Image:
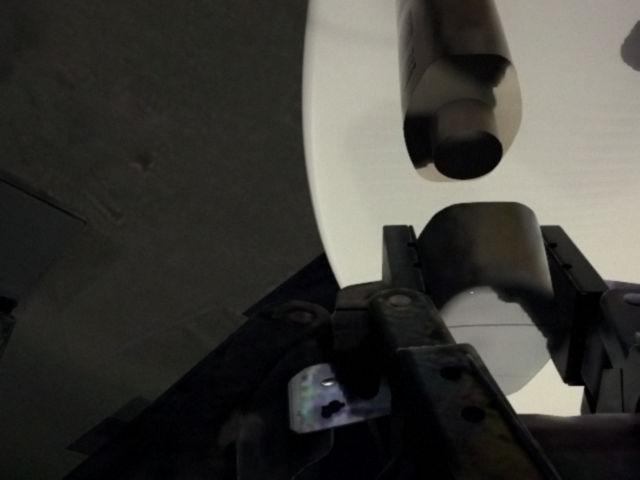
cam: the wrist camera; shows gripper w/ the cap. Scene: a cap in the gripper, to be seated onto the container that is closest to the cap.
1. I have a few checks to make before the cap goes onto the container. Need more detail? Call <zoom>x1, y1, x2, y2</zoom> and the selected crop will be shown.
<zoom>280, 40, 640, 400</zoom>
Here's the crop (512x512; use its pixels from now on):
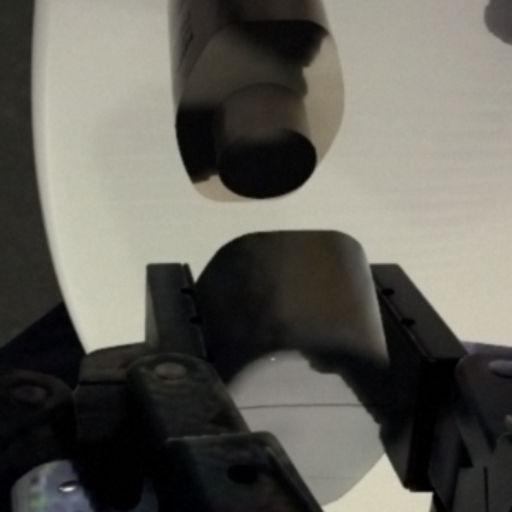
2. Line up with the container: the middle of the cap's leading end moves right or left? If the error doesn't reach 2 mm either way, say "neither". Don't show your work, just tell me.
Right
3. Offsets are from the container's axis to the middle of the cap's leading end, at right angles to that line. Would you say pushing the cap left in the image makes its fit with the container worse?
Yes
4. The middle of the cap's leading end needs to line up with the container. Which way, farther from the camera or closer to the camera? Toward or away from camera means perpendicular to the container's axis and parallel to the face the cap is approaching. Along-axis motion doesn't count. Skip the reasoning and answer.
Closer
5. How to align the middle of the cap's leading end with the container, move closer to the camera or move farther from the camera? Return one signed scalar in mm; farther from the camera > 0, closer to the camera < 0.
-4
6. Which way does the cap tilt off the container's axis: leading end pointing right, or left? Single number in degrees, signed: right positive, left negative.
-1
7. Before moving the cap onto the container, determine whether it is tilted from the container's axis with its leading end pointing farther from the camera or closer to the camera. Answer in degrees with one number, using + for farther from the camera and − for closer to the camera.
0
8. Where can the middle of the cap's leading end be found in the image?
[275, 323]
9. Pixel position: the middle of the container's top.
[268, 164]
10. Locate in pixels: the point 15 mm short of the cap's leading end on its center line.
[288, 398]
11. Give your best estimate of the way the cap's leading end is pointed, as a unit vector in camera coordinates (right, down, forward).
[0.01, -0.76, 0.65]
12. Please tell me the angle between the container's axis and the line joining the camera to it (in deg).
44
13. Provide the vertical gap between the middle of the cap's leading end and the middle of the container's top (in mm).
33
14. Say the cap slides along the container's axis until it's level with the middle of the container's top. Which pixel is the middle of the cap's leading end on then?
[252, 183]
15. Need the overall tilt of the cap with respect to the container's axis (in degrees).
1
